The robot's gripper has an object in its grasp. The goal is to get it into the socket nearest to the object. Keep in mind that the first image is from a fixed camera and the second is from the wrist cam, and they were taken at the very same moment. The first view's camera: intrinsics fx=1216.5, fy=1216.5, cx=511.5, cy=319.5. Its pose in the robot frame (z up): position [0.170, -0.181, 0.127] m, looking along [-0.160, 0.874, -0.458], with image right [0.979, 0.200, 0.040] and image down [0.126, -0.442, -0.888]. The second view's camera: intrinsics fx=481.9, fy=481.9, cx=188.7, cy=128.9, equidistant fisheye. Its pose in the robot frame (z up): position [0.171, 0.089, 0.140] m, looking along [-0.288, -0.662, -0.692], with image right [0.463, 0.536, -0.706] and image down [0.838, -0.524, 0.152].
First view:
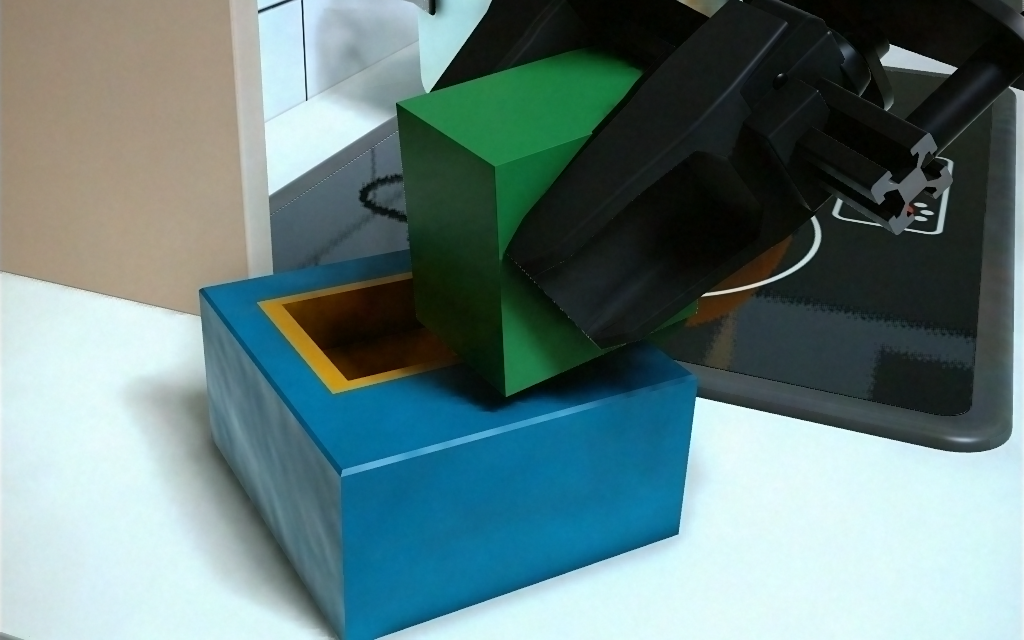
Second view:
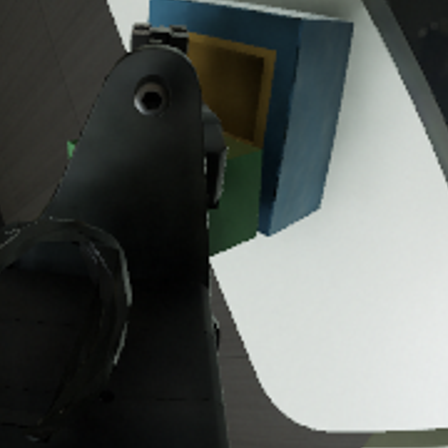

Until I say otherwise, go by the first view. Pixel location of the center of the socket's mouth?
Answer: (423, 316)

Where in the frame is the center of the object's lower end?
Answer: (556, 316)

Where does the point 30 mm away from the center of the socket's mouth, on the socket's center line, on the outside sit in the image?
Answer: (424, 150)

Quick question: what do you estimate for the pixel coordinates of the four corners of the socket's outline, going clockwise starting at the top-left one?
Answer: (281, 304), (485, 263), (567, 328), (347, 381)

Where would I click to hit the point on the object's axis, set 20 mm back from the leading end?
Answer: (554, 206)

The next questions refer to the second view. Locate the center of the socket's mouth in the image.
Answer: (206, 92)

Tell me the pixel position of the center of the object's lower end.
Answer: (215, 174)

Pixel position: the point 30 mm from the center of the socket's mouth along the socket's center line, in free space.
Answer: (129, 103)

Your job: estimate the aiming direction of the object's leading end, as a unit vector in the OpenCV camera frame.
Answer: [0.79, -0.17, 0.59]

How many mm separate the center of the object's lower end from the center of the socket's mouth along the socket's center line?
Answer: 7 mm

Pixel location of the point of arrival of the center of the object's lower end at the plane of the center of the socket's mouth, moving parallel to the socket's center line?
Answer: (230, 169)

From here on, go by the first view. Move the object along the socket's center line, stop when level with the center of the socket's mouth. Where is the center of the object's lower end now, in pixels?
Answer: (553, 354)

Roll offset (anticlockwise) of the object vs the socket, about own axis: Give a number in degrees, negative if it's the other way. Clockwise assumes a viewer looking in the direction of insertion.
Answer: 4

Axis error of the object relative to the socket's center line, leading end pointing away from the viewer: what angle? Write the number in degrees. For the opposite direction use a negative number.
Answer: 7

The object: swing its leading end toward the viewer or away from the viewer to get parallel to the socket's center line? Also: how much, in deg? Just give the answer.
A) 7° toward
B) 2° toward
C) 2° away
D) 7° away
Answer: A

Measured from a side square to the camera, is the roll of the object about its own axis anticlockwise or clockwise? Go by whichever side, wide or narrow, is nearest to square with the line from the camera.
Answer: anticlockwise

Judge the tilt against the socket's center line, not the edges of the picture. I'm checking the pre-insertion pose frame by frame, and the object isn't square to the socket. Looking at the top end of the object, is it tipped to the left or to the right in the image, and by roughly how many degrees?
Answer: To the left, about 4°

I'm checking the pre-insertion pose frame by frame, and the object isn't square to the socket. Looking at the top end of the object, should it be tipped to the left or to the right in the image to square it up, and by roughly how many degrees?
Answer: To the right, about 4°

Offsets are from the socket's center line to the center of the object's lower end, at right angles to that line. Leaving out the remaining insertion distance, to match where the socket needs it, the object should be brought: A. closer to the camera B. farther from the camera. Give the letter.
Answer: B

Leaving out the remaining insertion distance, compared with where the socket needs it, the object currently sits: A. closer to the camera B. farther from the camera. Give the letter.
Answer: A

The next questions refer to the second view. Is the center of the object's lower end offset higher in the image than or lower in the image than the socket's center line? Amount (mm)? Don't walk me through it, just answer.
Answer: 25 mm lower
